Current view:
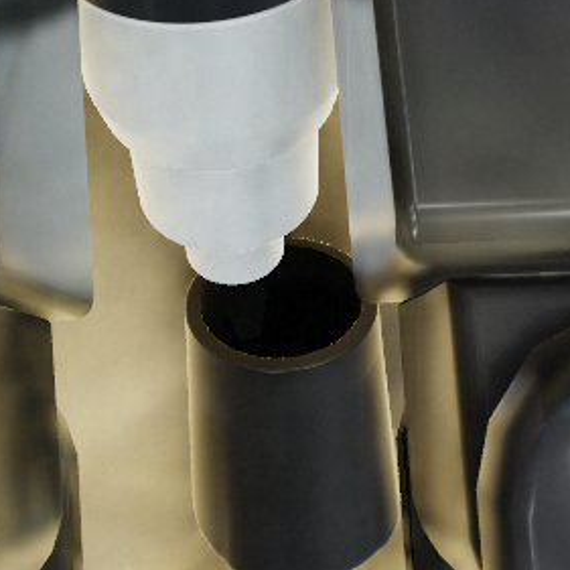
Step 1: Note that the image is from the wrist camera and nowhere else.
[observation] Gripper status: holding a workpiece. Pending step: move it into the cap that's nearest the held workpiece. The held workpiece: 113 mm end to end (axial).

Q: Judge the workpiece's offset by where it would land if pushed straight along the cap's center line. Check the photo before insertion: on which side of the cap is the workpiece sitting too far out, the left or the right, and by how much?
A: The left, 2.8 mm
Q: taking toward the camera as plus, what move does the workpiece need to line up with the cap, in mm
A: -7.4 mm
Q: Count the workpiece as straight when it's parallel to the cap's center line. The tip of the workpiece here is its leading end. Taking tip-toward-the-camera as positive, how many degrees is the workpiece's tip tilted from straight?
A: -6 degrees
